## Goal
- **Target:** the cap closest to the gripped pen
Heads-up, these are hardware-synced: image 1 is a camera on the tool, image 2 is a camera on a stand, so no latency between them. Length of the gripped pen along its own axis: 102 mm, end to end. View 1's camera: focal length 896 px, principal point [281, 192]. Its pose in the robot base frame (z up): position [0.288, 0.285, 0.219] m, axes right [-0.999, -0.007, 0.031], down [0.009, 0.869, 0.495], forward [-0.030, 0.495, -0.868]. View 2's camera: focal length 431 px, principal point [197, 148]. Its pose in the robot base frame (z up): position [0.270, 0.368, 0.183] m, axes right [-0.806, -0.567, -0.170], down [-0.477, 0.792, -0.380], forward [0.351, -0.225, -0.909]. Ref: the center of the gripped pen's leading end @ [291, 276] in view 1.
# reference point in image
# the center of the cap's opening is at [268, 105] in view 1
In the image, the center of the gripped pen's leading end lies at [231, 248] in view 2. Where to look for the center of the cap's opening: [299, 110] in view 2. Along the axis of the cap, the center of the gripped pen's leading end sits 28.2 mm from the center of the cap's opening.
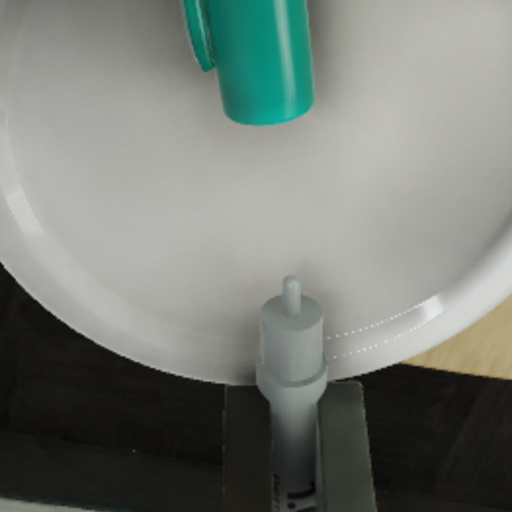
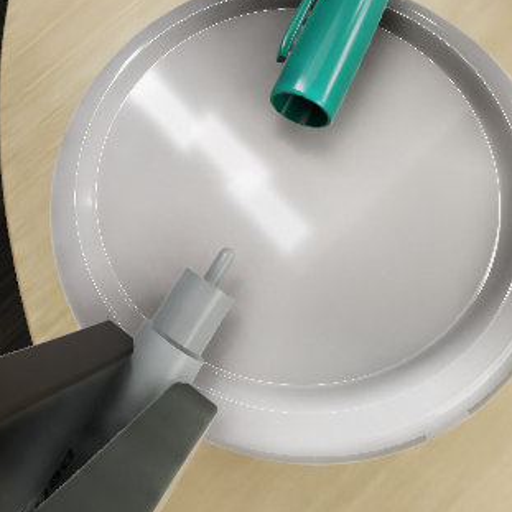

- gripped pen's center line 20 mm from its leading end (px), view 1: [292, 379]
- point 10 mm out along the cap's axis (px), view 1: [277, 170]
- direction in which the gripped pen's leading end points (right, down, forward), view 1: [-0.01, -0.87, -0.50]
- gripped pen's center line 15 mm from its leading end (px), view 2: [181, 329]
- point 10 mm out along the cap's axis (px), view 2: [277, 156]
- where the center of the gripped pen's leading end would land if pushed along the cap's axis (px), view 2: [298, 109]
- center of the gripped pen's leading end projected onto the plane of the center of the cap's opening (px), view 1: [267, 105]
